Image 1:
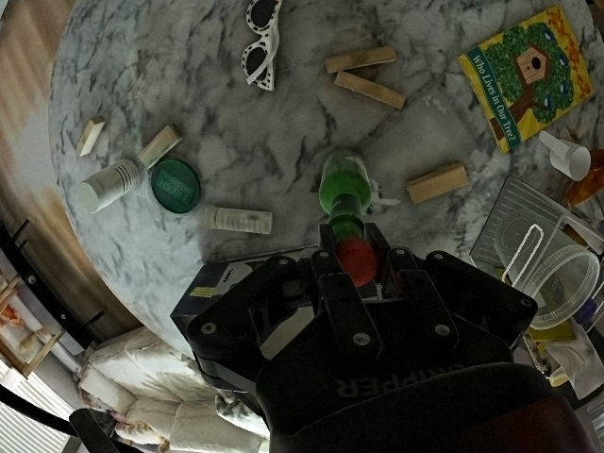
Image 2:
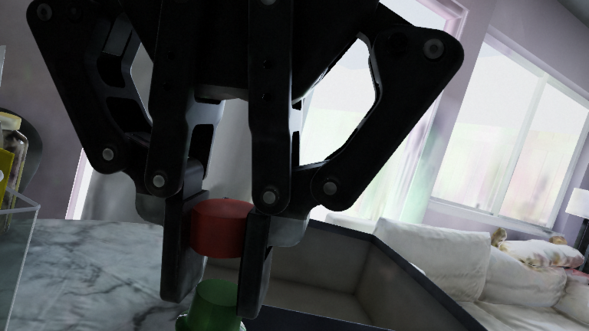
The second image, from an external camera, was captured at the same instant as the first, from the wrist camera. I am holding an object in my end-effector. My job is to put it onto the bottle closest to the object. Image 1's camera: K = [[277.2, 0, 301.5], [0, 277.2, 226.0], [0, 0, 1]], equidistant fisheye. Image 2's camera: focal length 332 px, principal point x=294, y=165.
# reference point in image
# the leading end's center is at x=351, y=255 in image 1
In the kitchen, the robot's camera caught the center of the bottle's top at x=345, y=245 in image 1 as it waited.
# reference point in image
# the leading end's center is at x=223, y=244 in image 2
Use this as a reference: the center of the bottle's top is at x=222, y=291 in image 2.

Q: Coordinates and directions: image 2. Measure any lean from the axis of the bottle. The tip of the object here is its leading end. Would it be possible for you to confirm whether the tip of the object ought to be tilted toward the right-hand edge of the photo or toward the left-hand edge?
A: It ought to be tilted toward the left-hand edge.
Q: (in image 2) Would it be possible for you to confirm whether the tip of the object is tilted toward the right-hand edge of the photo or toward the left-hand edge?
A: It is tilted toward the right-hand edge.
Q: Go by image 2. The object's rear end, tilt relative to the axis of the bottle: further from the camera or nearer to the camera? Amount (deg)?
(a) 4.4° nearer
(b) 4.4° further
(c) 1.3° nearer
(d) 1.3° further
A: a
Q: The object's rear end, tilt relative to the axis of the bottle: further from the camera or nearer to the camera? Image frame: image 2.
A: Nearer
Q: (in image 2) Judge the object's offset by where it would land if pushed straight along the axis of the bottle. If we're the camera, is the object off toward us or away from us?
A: toward us
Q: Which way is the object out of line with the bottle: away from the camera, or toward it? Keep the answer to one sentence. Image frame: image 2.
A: It is out of line toward the camera.
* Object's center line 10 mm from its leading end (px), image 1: x=355, y=264
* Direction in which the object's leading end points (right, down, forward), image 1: [-0.02, -0.38, 0.92]
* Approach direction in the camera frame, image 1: [0.14, -0.48, 0.87]
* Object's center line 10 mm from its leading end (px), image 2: x=225, y=218
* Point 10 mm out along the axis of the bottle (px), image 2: x=229, y=267
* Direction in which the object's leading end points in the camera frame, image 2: [-0.11, 0.98, 0.18]
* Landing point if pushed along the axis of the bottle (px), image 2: x=208, y=296
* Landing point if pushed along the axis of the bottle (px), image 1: x=351, y=236
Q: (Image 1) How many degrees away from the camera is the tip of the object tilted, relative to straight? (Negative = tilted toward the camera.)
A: 6.0°
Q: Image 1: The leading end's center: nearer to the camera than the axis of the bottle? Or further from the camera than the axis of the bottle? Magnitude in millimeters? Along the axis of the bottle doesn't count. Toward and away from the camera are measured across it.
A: 6.3 mm nearer
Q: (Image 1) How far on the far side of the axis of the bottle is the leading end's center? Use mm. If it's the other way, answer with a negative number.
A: -6.3
